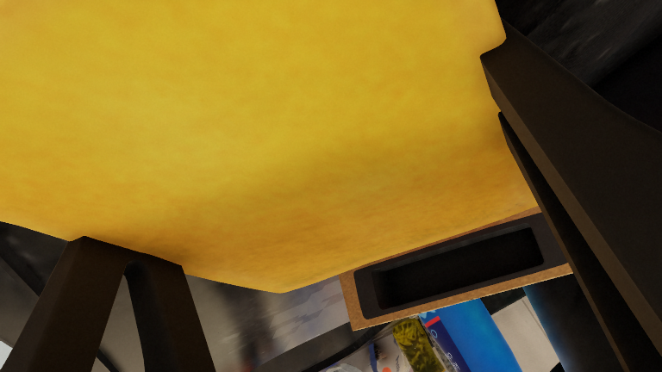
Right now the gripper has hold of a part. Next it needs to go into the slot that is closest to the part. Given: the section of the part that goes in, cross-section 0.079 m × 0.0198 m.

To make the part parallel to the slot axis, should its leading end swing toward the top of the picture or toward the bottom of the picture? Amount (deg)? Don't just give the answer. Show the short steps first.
Leading end at (395, 221)
50 mm back along its center line: (297, 150)
If it were straight, that would be at (305, 192)
The difference has a component of 43.8 px toward the top of the picture
At about 5.32 px/mm, that's 43.8 / 5.32 = 8.2 mm
Its rear end leans asin(8.2 / 50) = 9° that way, so its leading end points toward the bottom of the picture
Answer: Up, 9 deg

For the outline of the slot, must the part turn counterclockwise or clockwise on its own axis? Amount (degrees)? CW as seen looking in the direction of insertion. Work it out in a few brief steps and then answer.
Across its leading end, its midline runs from (279, 264) to (538, 168)
Matched to the slot, that would run from (278, 261) to (539, 171)
So it's rolled about 1° counterclockwise
Answer: Clockwise, 1 deg

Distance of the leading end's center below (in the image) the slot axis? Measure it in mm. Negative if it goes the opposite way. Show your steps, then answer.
Leading end at (395, 221), slot at (450, 267)
Gap along the axis ≈ 105.1 mm
Pushed straight in, it lands at (467, 244)
Its miss has a component of 22.8 px toward the top of the picture
Scale that way ≈ 2.15 px/mm
Offset = 22.8 / 2.15 = 10.6 mm
Answer: -10.6

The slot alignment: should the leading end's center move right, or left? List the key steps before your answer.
Leading end at (395, 221), slot at (450, 267)
Gap along the axis ≈ 105.1 mm
Pushed straight in, it lands at (467, 244)
Its miss has a component of 18.7 px right
Scale that way ≈ 2.16 px/mm
Offset = 18.7 / 2.16 = 8.7 mm
Answer: Left

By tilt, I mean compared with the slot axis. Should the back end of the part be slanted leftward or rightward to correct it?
It should be slanted rightward.

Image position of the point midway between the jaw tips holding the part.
(275, 118)

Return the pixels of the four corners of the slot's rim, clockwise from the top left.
(369, 270), (528, 220), (545, 264), (380, 310)

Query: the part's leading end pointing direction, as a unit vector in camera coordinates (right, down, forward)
[0.48, 0.32, 0.82]

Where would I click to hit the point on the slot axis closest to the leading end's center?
(366, 261)
